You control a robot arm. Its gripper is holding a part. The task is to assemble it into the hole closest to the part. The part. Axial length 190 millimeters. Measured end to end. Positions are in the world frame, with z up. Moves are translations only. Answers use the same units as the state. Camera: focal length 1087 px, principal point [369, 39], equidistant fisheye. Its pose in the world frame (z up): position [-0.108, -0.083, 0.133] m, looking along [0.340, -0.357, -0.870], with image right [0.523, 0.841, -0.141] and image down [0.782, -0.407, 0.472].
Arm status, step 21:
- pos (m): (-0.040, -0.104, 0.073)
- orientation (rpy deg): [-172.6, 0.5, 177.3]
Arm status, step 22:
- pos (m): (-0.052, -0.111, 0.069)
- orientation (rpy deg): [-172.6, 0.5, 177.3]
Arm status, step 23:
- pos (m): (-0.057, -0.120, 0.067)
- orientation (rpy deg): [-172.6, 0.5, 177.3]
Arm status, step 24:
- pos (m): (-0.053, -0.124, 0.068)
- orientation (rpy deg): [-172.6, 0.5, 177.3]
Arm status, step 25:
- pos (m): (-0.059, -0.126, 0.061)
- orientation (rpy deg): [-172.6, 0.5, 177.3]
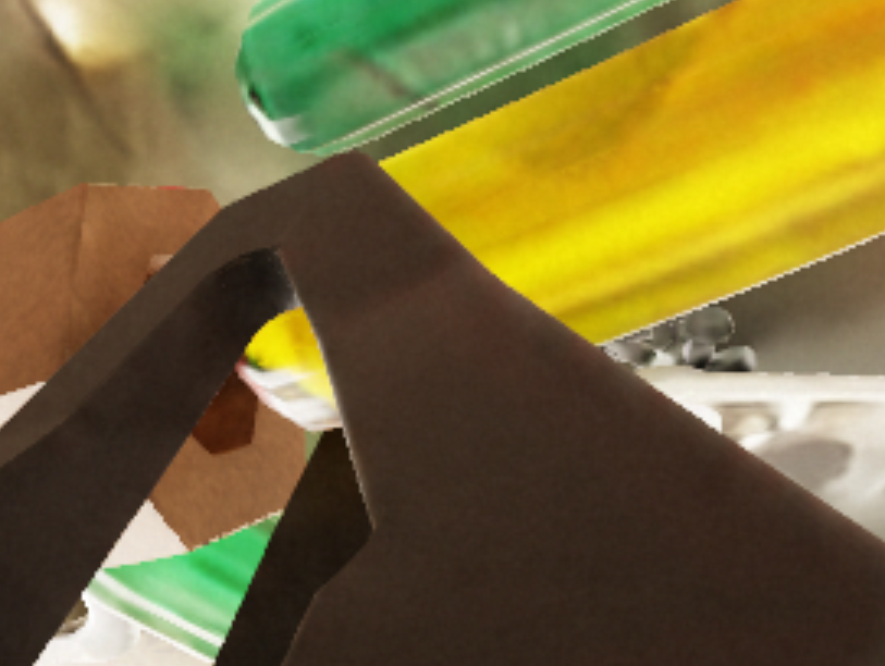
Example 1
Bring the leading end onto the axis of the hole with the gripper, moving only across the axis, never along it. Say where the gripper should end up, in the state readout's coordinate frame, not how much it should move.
(-0.056, -0.126, 0.056)
